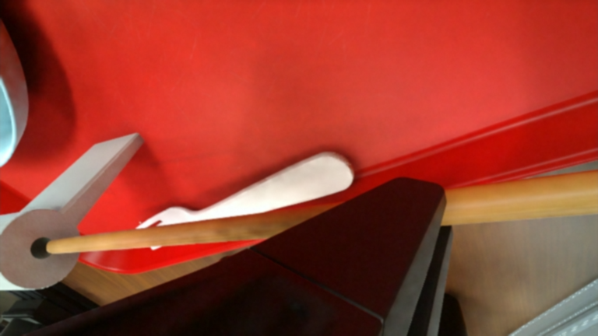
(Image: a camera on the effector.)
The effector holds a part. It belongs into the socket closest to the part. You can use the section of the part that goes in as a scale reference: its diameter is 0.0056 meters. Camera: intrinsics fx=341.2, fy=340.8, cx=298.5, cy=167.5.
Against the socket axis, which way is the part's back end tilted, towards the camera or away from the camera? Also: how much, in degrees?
away, 1°

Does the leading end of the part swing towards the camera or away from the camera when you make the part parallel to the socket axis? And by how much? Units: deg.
away, 1°

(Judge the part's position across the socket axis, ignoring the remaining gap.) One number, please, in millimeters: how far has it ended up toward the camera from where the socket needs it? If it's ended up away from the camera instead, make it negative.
-2.0 mm

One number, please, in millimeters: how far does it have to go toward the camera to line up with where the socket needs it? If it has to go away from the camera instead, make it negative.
+2.0 mm

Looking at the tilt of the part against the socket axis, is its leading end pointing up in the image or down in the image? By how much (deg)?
0°

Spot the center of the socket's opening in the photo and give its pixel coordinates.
(42, 248)

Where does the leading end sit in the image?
(52, 246)

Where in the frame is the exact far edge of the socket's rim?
(54, 247)

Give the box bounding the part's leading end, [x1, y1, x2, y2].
[44, 239, 59, 253]

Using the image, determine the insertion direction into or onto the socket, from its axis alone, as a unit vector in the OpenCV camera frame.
[-0.90, 0.15, 0.42]

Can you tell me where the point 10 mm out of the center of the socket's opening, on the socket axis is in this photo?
(58, 246)

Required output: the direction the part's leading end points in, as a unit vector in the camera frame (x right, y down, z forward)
[-0.90, 0.16, 0.41]

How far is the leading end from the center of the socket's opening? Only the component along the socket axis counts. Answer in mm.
2.4 mm

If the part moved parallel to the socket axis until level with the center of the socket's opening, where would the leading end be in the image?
(48, 247)

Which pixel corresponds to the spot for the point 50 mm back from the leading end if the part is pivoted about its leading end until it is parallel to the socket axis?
(147, 238)

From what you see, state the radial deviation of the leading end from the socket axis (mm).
2.0 mm
